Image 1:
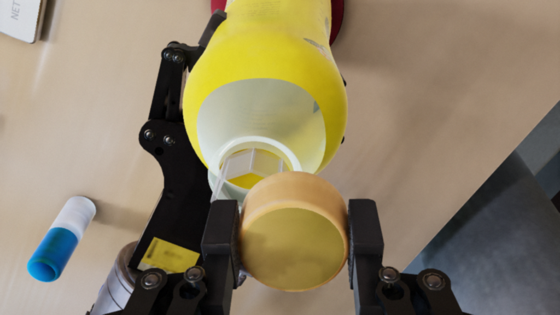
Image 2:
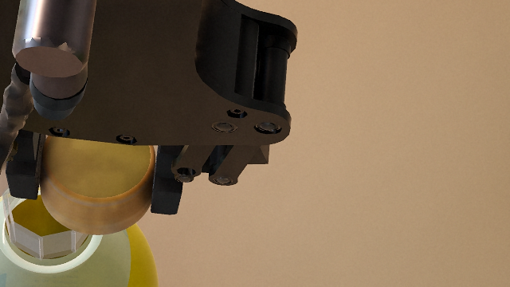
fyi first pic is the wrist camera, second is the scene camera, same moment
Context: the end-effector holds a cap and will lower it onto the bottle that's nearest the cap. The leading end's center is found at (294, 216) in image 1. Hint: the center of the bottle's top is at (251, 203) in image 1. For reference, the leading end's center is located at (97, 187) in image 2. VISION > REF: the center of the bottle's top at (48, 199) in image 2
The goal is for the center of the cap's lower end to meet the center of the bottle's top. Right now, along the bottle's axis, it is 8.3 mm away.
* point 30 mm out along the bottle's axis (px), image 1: (242, 272)
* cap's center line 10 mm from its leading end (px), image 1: (293, 236)
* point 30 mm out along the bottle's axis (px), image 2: (47, 147)
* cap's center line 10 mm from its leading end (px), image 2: (98, 167)
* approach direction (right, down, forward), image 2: [-0.11, 0.49, 0.86]
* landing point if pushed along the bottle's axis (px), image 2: (96, 200)
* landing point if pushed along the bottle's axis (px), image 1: (294, 199)
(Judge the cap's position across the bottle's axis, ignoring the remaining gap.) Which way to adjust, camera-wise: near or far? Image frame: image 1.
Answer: Far.
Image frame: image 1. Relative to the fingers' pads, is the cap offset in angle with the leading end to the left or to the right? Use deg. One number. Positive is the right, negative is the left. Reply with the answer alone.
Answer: 0
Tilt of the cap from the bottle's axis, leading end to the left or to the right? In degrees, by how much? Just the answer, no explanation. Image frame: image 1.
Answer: right, 1°
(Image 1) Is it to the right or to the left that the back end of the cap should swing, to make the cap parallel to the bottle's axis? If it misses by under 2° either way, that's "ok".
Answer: ok
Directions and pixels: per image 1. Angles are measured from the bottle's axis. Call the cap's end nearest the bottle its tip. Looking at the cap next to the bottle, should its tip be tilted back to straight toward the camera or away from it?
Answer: Its tip should be tilted back toward the camera.
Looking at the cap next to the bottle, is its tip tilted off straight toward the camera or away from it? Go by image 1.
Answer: Its tip is tilted off away from the camera.
